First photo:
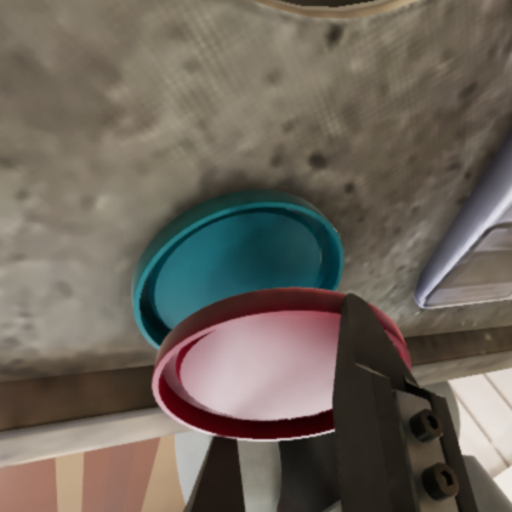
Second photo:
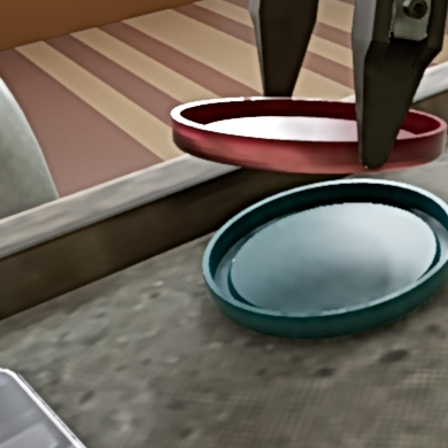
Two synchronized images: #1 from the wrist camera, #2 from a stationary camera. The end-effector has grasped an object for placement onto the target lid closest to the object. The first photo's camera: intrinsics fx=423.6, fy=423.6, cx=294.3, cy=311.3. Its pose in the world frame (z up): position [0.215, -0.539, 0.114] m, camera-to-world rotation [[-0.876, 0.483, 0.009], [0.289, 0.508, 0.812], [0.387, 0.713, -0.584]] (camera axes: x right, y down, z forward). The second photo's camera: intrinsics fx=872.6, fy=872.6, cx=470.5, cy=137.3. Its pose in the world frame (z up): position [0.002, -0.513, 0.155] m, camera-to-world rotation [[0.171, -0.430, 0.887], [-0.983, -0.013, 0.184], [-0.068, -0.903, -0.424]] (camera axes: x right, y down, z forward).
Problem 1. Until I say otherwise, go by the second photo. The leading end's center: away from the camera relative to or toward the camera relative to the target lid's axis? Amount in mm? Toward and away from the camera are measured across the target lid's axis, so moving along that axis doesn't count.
0 mm
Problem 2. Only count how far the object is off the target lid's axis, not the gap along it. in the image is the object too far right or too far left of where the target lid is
too far left
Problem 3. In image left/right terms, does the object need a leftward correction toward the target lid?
No
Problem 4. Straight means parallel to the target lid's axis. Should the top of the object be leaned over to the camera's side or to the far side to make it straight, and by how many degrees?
To the camera's side, 13.7 degrees.
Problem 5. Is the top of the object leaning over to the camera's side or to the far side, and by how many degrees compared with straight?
To the far side, 13.7 degrees.
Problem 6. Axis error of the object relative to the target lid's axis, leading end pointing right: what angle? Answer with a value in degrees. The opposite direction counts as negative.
-11.1
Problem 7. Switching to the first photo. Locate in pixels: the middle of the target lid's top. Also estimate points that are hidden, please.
(247, 295)
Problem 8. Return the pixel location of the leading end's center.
(282, 366)
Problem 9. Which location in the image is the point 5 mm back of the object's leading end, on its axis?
(283, 379)
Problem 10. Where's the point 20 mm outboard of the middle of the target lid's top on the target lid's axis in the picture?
(266, 334)
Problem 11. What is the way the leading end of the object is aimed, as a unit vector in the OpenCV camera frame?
[-0.09, -0.78, 0.62]
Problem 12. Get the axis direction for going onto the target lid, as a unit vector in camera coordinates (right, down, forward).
[-0.39, -0.71, 0.58]
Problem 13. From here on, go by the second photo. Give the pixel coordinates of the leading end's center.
(312, 145)
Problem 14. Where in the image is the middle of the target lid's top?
(332, 239)
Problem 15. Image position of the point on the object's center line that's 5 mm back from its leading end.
(312, 129)
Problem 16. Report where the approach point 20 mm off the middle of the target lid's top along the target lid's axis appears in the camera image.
(323, 184)
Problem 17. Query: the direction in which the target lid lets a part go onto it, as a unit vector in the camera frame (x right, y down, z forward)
[0.07, 0.90, 0.42]
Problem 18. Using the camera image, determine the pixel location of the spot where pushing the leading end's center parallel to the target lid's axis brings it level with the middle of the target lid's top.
(327, 239)
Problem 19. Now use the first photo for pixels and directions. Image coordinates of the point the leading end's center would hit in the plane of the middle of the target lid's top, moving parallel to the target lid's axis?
(249, 297)
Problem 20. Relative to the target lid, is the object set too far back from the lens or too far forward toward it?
Too far back from the lens, 2 mm.
